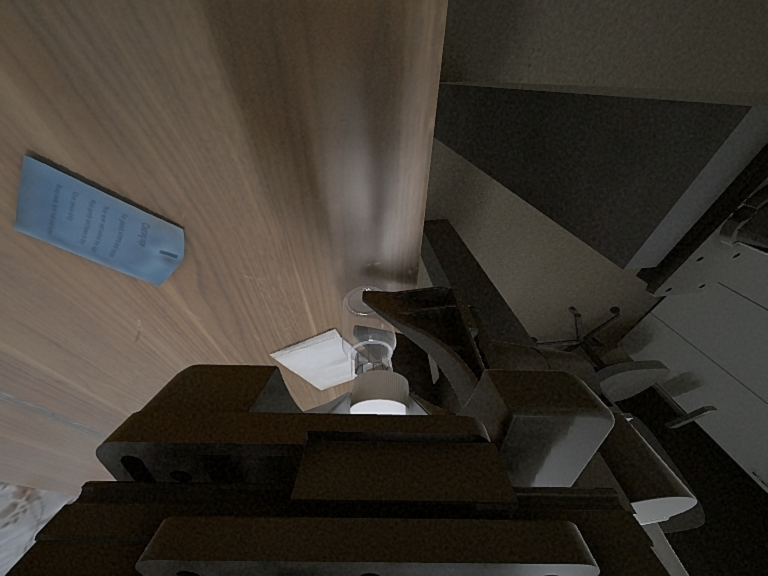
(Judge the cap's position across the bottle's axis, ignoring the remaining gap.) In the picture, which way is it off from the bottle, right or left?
right
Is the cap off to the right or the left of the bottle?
It's off to the right.
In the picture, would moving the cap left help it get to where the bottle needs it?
Yes
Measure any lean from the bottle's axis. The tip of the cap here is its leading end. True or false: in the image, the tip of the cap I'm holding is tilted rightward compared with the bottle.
True
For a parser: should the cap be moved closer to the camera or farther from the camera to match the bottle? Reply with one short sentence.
It should be moved farther from the camera.
